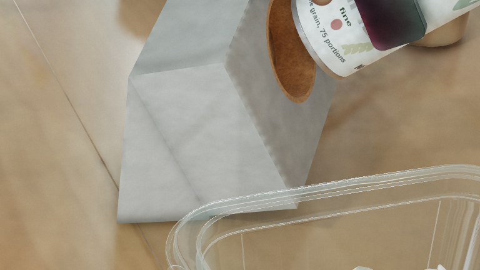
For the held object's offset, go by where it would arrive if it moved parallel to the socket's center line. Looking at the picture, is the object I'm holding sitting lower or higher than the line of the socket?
higher
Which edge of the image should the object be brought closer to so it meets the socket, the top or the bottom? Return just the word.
bottom
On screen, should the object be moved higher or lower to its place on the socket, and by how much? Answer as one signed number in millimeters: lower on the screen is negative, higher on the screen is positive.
-1.8 mm
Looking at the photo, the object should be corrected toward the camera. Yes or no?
Yes
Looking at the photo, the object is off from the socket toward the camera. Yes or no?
No
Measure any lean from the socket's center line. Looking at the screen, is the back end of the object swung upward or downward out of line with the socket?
upward
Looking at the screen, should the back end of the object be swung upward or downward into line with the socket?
downward
